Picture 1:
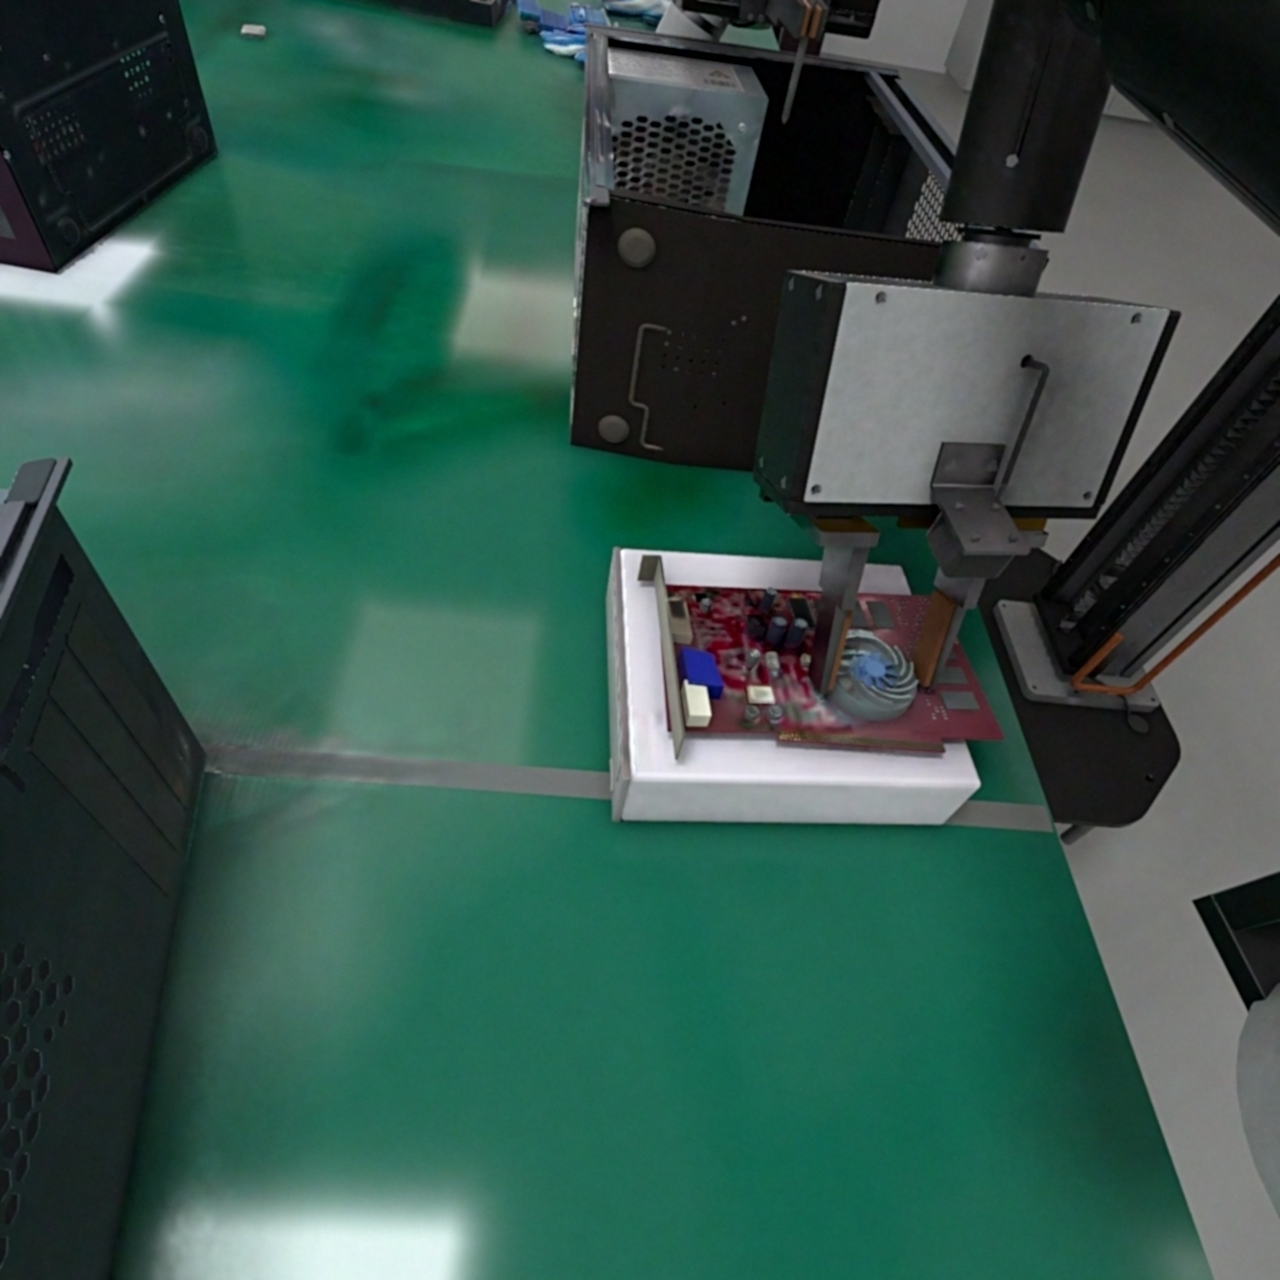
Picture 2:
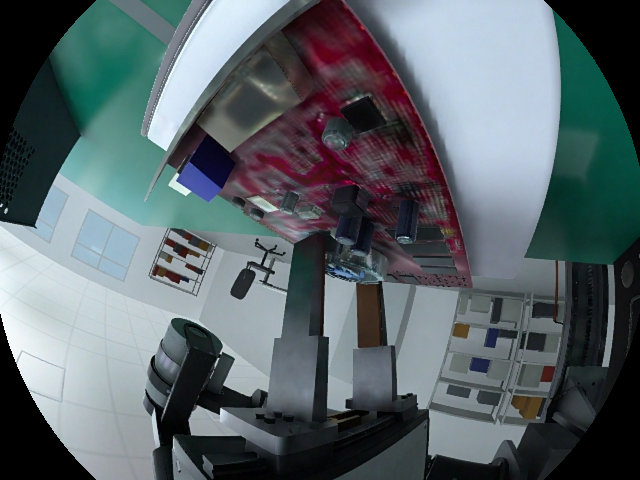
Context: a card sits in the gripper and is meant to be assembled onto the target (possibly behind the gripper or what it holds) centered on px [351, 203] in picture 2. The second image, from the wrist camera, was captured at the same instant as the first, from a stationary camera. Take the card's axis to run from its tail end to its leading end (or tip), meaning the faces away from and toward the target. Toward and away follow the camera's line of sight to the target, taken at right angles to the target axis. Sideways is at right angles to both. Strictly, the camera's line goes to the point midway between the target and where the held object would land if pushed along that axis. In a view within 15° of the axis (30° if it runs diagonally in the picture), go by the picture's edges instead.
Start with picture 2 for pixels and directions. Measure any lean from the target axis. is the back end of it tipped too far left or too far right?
right

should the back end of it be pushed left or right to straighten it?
left

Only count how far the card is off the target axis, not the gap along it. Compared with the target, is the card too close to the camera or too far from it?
Too far

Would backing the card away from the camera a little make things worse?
Yes

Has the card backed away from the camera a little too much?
Yes

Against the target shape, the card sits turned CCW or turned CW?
CCW

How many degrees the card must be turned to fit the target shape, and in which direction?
3° clockwise
